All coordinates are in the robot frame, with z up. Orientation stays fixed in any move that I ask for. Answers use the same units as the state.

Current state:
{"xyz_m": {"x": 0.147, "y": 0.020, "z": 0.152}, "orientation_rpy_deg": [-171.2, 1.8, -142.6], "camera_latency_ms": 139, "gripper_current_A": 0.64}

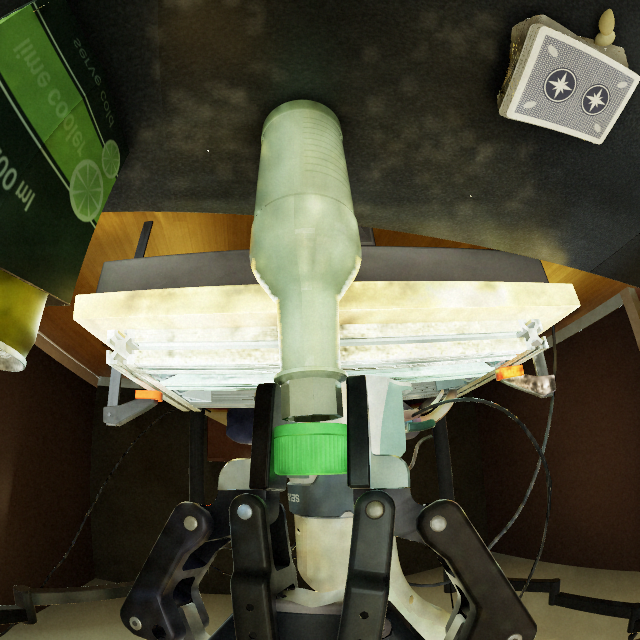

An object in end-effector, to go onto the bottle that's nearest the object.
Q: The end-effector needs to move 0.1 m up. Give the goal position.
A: {"x": 0.147, "y": 0.020, "z": 0.252}

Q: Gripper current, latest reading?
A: 0.64 A
